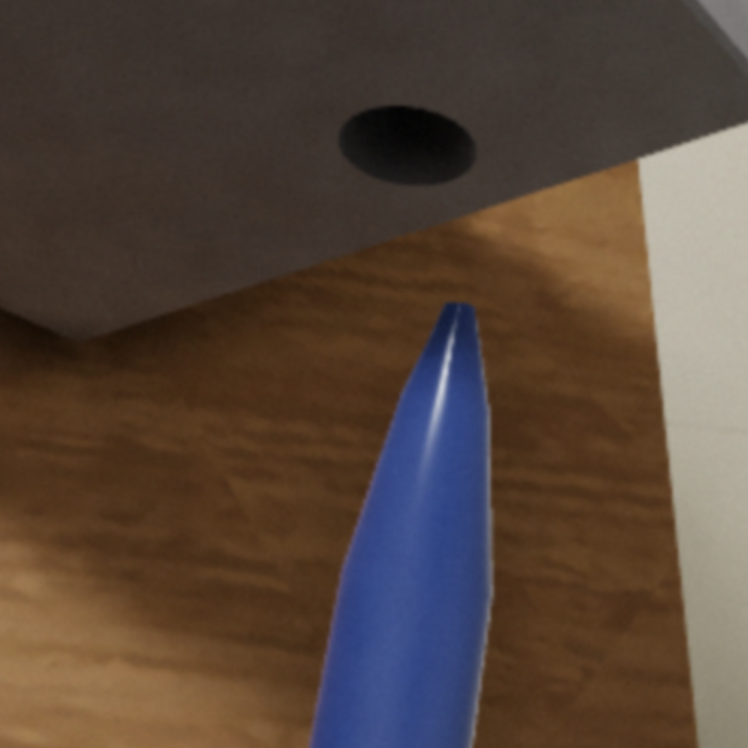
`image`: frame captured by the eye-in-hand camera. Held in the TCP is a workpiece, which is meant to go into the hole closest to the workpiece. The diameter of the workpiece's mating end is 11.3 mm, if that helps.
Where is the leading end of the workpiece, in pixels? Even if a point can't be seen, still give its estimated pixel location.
(460, 305)
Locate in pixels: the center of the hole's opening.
(407, 148)
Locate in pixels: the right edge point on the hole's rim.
(477, 156)
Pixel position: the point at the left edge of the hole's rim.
(337, 140)
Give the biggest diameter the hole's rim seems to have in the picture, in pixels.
140 px
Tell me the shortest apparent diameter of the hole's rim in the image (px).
78 px
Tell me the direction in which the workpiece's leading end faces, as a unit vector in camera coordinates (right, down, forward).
[0.18, -0.94, 0.28]
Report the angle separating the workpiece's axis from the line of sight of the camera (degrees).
77 degrees
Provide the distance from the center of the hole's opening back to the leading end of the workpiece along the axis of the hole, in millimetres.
16 mm
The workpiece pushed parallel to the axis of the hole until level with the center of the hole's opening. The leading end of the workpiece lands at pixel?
(477, 139)
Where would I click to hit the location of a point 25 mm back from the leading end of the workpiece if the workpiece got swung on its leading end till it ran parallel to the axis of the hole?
(426, 639)
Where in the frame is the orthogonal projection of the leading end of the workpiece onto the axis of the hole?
(384, 310)
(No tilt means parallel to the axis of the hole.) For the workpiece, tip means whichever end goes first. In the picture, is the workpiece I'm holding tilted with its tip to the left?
No
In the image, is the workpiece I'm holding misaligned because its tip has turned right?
Yes
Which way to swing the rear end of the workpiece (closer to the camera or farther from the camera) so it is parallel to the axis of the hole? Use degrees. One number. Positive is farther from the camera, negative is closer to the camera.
-13
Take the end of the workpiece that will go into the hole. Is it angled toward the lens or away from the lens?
Toward the lens
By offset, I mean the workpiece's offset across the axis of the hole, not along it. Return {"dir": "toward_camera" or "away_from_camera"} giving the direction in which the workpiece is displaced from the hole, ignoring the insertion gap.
{"dir": "toward_camera"}
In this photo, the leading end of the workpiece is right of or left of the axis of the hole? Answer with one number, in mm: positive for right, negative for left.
+6
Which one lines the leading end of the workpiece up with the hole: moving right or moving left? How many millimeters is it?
left, 6 mm
